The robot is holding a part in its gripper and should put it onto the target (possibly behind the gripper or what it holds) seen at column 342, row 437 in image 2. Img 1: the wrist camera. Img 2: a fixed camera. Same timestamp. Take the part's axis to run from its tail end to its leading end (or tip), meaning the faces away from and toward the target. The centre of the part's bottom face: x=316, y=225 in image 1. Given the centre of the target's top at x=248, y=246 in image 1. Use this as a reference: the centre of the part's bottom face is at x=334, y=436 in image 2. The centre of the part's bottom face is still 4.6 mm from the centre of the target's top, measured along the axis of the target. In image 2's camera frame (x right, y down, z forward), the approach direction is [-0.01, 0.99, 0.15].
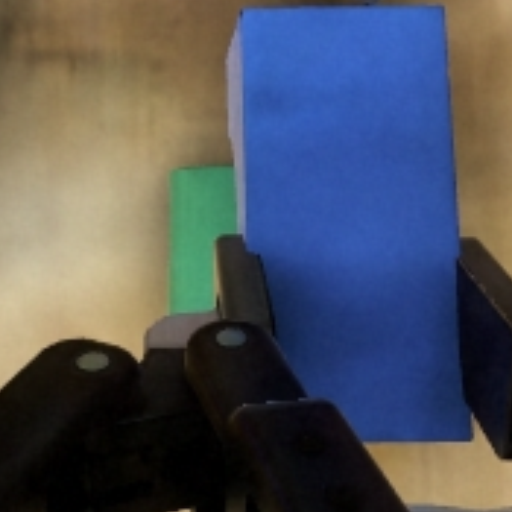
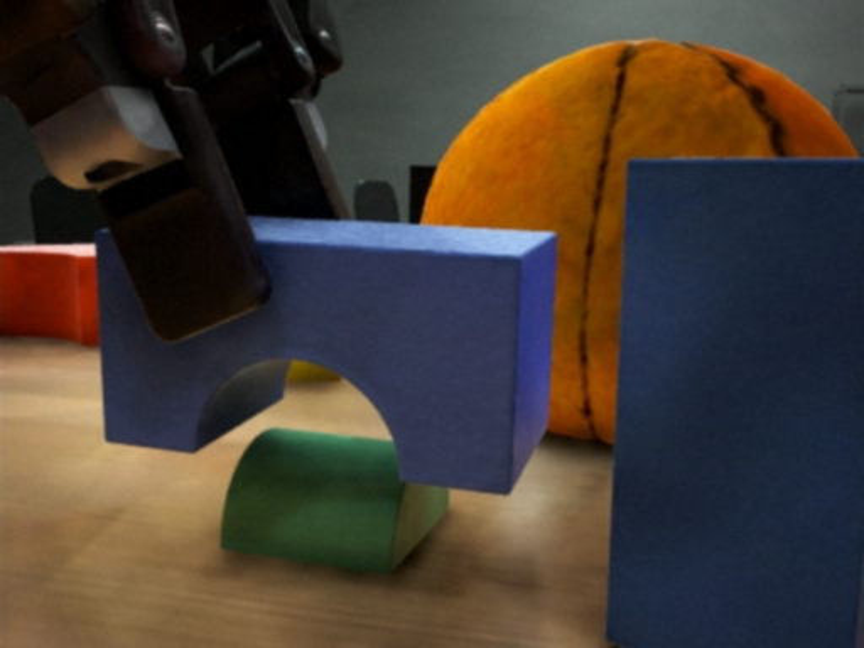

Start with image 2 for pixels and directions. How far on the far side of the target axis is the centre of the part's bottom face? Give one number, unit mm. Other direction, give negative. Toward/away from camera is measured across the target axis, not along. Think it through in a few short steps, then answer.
Leading end at x=334, y=436, target at x=342, y=437
Gap along the axis ≈ 4.6 mm
Pushed straight on, it lands at x=334, y=459
Its miss has a component of 21.6 px to the near side
Scale that way ≈ 1.46 px/mm
Offset = 21.6 / 1.46 = 14.8 mm
Answer: -14.8
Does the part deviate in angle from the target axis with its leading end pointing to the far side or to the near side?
Far side
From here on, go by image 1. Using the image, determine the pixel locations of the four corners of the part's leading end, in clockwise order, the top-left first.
x=225, y=56, x=391, y=53, x=411, y=405, x=235, y=408
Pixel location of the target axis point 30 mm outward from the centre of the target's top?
x=256, y=247
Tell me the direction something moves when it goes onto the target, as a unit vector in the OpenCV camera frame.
[0.05, 0.13, 0.99]
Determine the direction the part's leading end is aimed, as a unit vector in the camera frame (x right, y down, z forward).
[0.00, 0.15, 0.99]
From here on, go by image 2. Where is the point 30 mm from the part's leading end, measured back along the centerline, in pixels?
x=334, y=278
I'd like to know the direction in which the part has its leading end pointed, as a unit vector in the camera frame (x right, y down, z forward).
[-0.02, 0.98, 0.21]
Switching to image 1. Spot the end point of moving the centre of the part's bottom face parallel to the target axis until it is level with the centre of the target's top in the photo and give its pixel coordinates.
x=313, y=225
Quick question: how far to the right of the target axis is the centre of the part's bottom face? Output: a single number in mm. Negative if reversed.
14.2
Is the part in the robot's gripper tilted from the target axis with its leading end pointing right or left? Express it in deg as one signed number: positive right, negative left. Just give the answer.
-3
